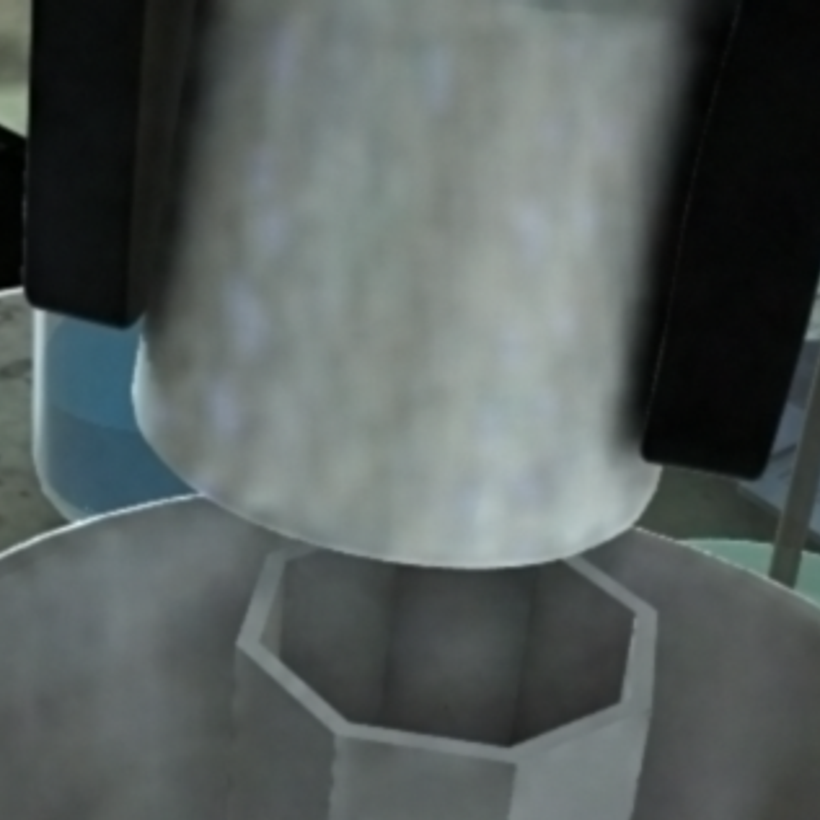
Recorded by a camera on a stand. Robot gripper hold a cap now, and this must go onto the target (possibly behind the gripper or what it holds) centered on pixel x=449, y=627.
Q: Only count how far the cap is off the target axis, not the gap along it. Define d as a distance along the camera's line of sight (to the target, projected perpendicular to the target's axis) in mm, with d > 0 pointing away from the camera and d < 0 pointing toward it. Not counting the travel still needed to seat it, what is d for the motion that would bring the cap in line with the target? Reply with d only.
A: -3.9
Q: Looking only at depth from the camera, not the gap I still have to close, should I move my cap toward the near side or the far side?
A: Toward the near side.
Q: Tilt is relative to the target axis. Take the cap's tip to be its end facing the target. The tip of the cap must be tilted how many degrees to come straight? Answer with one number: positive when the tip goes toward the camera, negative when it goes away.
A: -6°
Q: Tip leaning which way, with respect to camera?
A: Toward the camera.
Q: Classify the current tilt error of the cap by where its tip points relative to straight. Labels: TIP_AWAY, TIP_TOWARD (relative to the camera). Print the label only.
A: TIP_TOWARD
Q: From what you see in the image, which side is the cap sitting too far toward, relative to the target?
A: The left
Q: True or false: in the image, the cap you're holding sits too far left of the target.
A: True
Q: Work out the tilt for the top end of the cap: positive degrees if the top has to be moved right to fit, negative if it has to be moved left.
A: -5°
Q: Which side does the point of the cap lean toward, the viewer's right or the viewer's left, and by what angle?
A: The viewer's left, 5°
